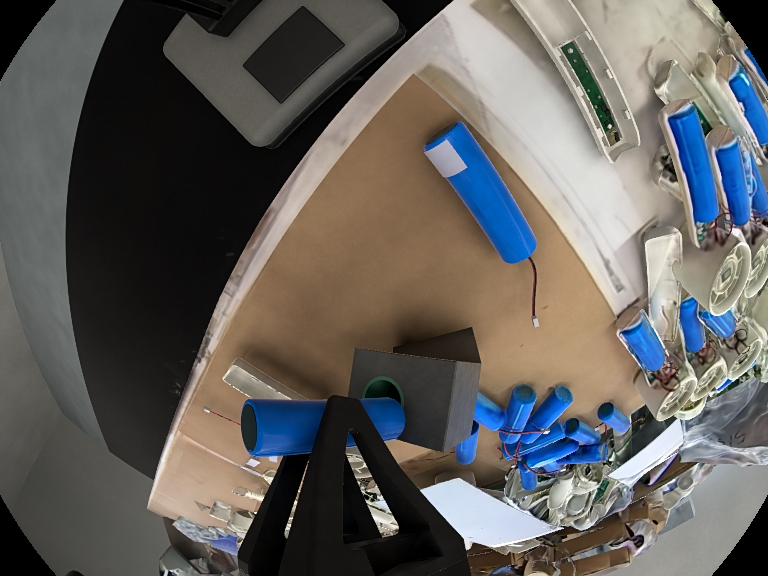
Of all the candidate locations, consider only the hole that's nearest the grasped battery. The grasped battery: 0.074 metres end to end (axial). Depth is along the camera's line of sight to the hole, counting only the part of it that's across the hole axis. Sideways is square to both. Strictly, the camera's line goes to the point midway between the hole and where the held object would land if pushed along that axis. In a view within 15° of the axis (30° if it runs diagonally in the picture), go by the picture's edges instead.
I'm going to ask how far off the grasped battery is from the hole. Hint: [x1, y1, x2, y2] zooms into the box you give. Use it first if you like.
[260, 290, 530, 560]
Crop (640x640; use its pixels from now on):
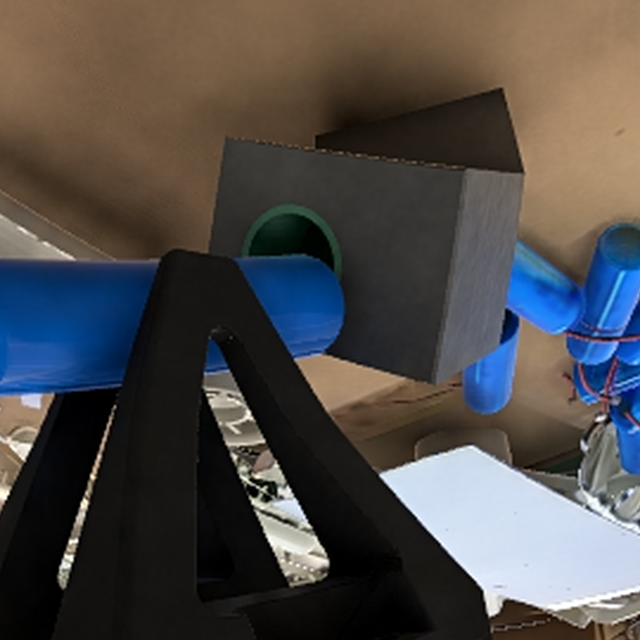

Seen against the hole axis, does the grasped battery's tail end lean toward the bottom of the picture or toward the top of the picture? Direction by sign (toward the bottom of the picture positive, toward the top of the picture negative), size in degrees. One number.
-1.8

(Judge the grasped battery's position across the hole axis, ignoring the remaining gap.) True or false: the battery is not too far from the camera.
True

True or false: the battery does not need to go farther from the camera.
False

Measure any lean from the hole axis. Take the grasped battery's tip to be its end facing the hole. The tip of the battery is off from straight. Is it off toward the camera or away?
toward

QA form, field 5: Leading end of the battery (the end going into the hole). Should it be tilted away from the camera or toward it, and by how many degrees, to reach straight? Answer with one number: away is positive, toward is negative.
11.1°
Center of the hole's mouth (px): (289, 265)
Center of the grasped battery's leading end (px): (309, 305)
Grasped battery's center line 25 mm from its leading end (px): (218, 315)
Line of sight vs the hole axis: 34.9 degrees
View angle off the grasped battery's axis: 44.9 degrees
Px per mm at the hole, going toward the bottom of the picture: 4.4
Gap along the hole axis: 2 mm
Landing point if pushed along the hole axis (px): (314, 304)
